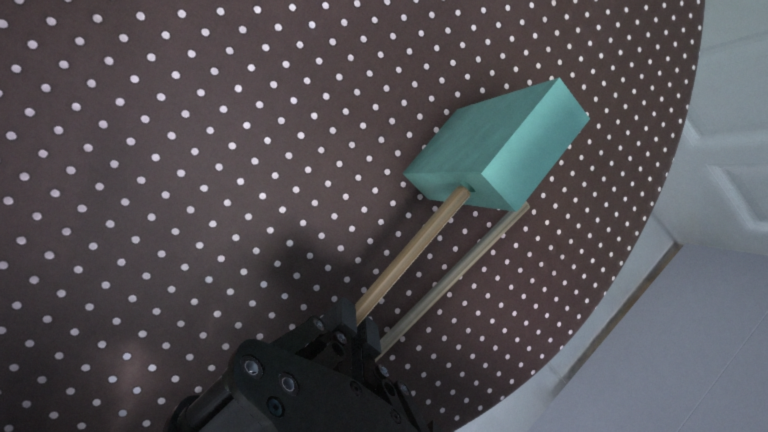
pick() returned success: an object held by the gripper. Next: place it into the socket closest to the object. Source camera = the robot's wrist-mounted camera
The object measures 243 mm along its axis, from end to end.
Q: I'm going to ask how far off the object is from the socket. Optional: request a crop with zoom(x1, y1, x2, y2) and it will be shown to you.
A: zoom(410, 160, 510, 260)
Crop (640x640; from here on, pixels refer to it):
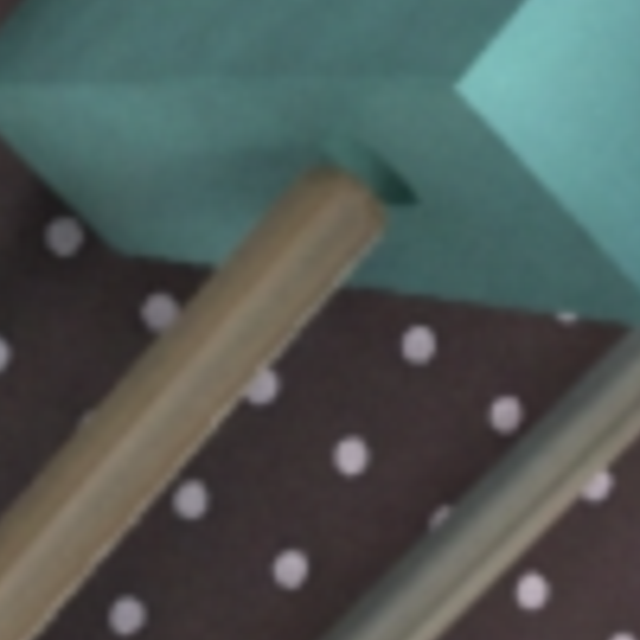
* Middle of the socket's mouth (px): [368, 171]
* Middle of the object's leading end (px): [357, 184]
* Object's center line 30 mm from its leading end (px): [59, 529]
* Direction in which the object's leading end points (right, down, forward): [0.66, -0.75, 0.07]
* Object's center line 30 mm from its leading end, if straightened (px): [71, 535]
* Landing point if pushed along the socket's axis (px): [375, 163]
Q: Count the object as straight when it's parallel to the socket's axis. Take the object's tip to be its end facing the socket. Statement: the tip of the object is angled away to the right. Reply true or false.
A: true
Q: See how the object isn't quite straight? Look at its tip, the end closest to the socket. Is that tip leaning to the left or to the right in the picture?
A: Right
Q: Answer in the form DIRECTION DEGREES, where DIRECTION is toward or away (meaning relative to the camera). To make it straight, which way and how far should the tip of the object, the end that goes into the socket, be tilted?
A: away 3.8
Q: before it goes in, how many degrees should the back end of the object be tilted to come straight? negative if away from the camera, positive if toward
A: +3.8°
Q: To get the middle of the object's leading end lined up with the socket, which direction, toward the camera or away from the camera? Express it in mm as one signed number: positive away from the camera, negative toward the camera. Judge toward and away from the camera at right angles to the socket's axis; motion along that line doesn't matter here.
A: 1.9
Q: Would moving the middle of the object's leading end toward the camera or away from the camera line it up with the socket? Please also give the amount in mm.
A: Away, 1.9 mm
